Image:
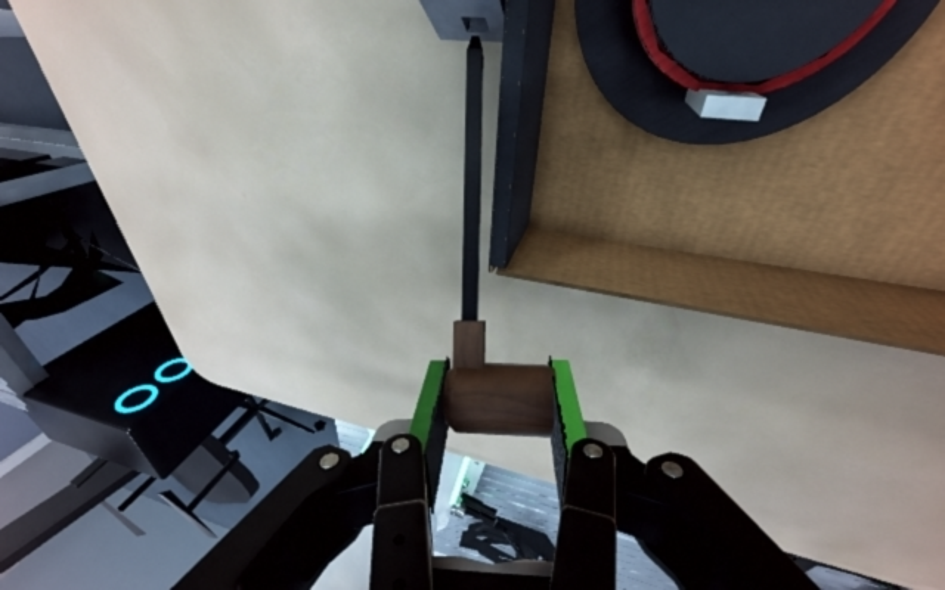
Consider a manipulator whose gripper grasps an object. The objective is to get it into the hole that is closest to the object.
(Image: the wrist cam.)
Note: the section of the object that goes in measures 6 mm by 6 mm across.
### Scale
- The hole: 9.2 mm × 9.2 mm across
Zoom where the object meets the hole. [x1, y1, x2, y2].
[410, 0, 560, 150]
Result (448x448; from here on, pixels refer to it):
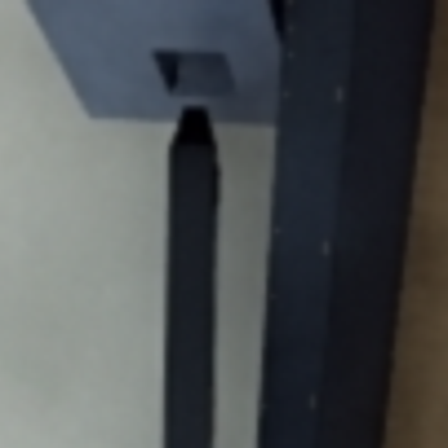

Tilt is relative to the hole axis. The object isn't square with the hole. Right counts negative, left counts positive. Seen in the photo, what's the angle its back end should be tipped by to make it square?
8.4°

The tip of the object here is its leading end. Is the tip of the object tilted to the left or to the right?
The tip is tilted to the left.

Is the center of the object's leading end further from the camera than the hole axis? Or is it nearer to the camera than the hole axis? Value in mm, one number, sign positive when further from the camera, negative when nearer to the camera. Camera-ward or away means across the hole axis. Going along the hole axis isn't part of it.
+2.5

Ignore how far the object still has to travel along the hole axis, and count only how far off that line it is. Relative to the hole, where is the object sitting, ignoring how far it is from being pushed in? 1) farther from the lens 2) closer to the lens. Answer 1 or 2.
1

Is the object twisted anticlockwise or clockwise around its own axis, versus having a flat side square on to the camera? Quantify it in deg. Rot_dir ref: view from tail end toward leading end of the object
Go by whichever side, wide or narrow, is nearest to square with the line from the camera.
Can't tell exactly from this view: probably between 16.0° clockwise and 20.0° anticlockwise. A closer look or another angle would help.

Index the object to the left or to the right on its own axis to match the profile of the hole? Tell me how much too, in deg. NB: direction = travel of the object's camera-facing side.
Can't tell exactly from this view: probably between 36.0° left and 0.0°. A closer look or another angle would help.

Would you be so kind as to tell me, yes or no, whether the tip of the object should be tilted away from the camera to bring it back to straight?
No

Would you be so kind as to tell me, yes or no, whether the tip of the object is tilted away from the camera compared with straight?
Yes

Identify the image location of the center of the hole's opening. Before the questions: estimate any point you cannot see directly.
x=196, y=74

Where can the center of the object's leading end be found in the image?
x=195, y=112

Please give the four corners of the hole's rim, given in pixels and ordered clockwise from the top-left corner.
x=150, y=49, x=224, y=51, x=240, y=98, x=170, y=96

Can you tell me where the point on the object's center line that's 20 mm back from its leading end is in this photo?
x=192, y=270

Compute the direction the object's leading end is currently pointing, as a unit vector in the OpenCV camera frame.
[0.02, -1.00, 0.01]

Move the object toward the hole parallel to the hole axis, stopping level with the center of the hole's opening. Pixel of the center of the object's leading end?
x=199, y=87
